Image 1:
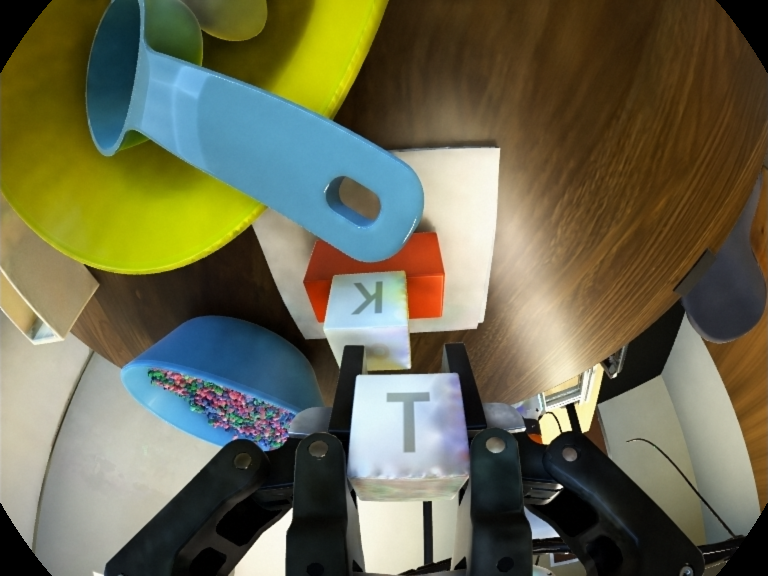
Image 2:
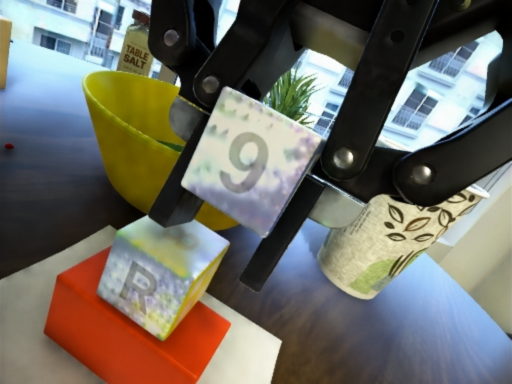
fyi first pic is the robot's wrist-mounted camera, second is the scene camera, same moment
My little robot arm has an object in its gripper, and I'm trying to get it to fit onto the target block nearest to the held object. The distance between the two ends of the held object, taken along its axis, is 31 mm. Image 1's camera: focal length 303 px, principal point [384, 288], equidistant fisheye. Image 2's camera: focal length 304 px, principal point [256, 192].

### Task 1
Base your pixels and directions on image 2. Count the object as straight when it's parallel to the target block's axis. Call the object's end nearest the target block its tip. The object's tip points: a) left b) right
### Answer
a

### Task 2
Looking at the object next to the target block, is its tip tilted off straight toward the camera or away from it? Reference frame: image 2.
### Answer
Its tip is tilted off toward the camera.

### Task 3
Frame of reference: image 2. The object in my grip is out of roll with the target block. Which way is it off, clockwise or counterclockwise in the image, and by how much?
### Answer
Clockwise, by 3°.

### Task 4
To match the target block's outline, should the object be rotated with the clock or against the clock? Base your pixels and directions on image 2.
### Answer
against

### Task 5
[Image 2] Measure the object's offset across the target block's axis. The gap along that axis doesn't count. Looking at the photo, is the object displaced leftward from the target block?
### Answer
No

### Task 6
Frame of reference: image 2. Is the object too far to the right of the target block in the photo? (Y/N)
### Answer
Y

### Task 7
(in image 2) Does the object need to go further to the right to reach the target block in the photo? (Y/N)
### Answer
N
